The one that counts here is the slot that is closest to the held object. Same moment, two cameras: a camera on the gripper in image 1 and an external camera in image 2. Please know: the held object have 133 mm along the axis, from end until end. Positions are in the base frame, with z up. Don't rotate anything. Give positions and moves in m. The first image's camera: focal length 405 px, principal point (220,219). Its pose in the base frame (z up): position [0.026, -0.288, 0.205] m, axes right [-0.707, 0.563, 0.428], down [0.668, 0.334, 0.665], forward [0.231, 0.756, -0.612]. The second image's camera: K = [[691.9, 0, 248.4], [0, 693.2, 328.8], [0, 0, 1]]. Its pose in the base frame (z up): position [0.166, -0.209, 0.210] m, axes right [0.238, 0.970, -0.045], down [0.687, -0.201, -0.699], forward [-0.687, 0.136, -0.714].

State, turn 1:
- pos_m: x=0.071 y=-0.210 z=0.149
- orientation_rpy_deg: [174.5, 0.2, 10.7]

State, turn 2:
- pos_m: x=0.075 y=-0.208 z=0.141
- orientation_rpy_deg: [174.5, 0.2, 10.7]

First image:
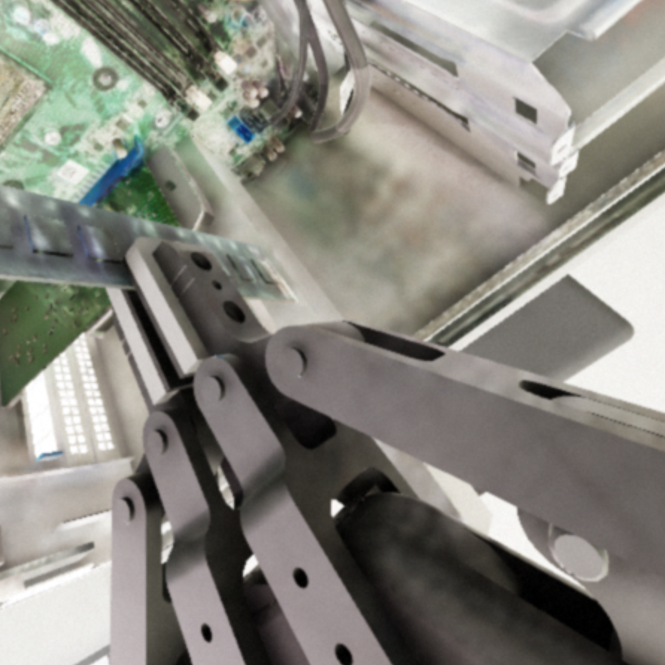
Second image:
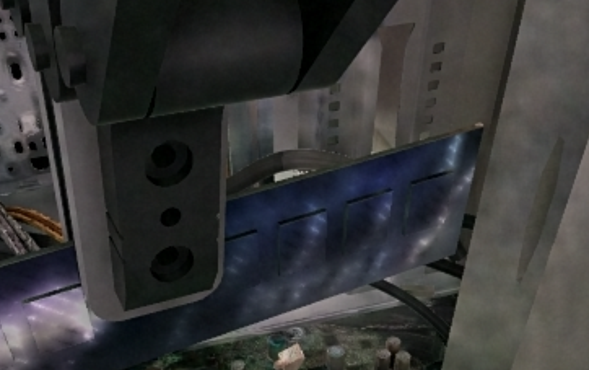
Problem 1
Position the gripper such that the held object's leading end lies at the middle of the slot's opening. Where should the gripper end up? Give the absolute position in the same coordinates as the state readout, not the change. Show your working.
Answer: Now at x=0.075 y=-0.208 z=0.141
Move by x=0.016 y=0.005 z=0.005
x: 0.075 + 0.016 = 0.091
y: -0.208 + 0.005 = -0.203
z: 0.141 + 0.005 = 0.146
Final answer: x=0.091 y=-0.203 z=0.146

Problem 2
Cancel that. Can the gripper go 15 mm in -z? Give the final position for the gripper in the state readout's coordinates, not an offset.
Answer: x=0.075 y=-0.208 z=0.126

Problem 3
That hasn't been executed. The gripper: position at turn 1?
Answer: x=0.071 y=-0.210 z=0.149
